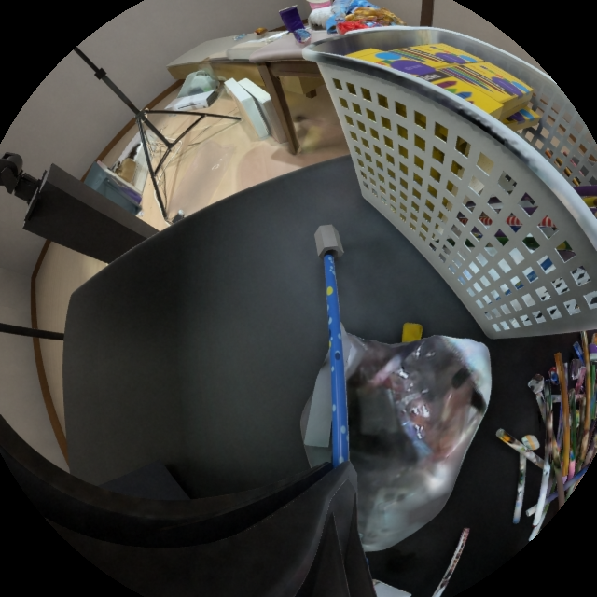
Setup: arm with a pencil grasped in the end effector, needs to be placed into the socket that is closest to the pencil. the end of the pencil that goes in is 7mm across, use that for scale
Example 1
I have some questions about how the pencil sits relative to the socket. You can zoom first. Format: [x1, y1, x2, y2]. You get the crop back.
[290, 210, 390, 310]
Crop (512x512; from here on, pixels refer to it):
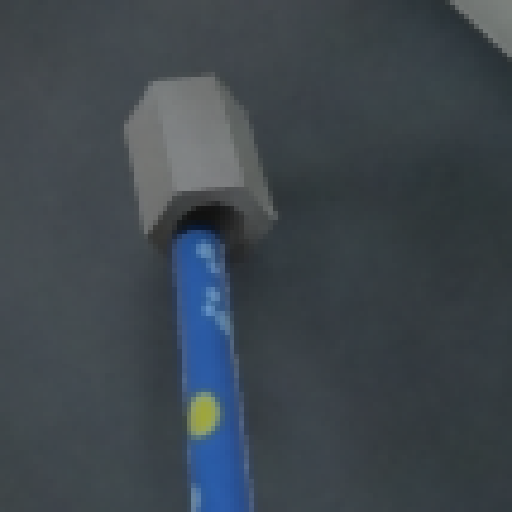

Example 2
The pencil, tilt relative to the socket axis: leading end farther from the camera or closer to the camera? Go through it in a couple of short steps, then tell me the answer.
Leading end at (197, 248)
30 mm back along its center line: (212, 398)
If it were straight, that would be at (231, 418)
The difference has a component of 21.1 px closer to the camera
At about 4.49 px/mm, that's 21.1 / 4.49 = 4.7 mm
Its tail end leans asin(4.7 / 30) = 9° that way, so its leading end points farther from the camera
Final answer: farther

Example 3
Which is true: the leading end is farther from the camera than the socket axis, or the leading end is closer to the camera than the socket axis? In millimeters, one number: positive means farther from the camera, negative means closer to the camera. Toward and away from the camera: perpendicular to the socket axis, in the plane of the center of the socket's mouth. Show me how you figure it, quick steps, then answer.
Leading end at (197, 248), socket at (210, 229)
Gap along the axis ≈ 2.7 mm
Pushed straight in, it lands at (194, 235)
Its miss has a component of 2.4 px farther from the camera
Scale that way ≈ 4.71 px/mm
Offset = 2.4 / 4.71 = 0.5 mm
Final answer: +0.5

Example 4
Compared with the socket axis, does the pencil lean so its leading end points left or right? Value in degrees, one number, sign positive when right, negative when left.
+4
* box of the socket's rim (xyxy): [173, 202, 247, 254]
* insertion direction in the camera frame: [-0.07, -0.83, 0.55]
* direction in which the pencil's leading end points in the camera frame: [0.03, -0.75, 0.66]
